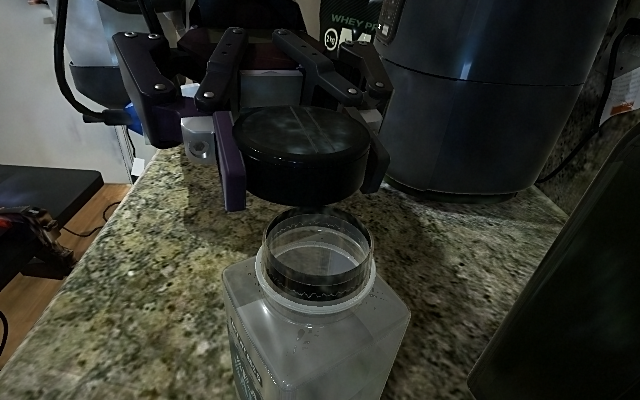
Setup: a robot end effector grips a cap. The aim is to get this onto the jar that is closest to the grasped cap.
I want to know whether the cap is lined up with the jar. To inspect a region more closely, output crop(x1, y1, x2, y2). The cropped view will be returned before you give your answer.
crop(140, 50, 420, 330)
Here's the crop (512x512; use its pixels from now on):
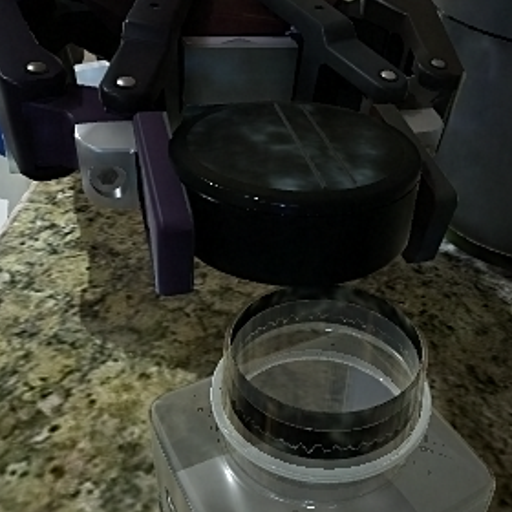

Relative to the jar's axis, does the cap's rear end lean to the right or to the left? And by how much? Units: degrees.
right, 0.2°

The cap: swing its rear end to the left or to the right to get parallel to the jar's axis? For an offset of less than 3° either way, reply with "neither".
neither

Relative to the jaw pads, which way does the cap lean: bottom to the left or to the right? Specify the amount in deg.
right, 0.4°

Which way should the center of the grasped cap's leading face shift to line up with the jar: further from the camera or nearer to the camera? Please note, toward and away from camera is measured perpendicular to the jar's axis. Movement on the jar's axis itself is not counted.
nearer

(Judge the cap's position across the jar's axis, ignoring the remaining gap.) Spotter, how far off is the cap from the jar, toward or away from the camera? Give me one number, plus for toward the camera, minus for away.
-13.5 mm

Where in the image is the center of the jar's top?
[327, 339]

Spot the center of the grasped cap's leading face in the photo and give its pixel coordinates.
[292, 219]

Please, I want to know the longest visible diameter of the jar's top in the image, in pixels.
206 px

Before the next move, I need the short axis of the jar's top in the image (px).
136 px

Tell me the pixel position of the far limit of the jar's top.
[329, 280]

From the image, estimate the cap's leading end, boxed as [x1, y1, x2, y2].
[172, 168, 409, 288]

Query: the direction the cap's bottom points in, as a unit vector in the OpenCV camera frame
[-0.08, 0.82, 0.57]

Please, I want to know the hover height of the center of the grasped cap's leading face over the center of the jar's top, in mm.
24.5 mm

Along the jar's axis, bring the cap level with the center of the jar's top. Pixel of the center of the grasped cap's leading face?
[288, 302]

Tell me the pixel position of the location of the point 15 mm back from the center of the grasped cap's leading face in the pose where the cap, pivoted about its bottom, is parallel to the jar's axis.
[296, 160]

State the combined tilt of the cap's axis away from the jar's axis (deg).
0.3°
